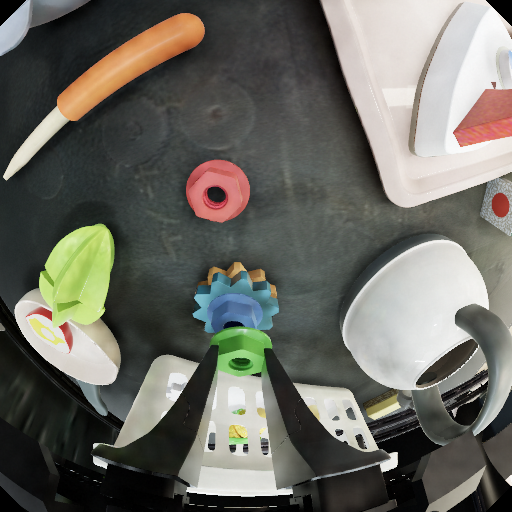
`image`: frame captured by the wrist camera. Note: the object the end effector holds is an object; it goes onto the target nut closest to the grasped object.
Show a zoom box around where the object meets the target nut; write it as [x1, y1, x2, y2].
[170, 280, 290, 400]
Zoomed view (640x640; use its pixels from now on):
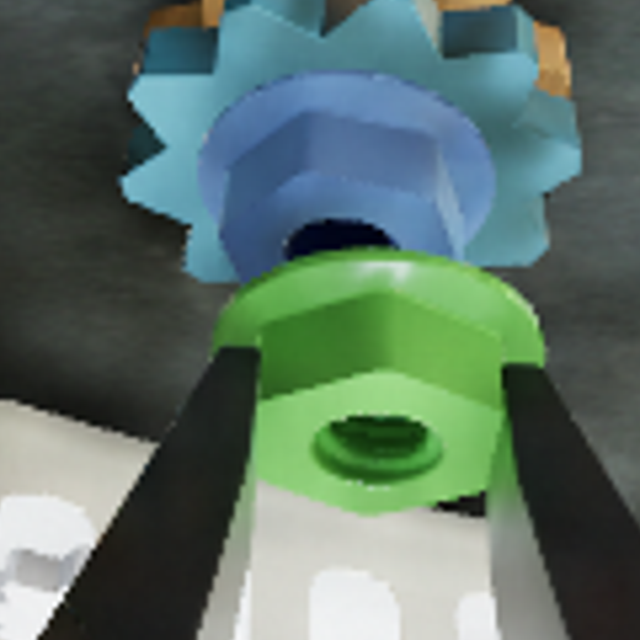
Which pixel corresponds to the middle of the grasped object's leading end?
x=377, y=352
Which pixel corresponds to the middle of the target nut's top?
x=342, y=259
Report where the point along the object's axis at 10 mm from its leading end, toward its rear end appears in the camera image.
x=377, y=432
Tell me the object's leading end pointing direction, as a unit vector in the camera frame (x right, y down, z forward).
[-0.04, -0.52, 0.85]
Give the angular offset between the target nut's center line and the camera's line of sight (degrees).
49
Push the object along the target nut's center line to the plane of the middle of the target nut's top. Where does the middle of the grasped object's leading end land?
x=379, y=277
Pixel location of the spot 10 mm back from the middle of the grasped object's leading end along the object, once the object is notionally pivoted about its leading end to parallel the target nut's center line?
x=376, y=432
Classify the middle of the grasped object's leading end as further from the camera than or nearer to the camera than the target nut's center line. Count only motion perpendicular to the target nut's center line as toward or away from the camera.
further
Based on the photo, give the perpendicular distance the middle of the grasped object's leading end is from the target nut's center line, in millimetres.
4.9
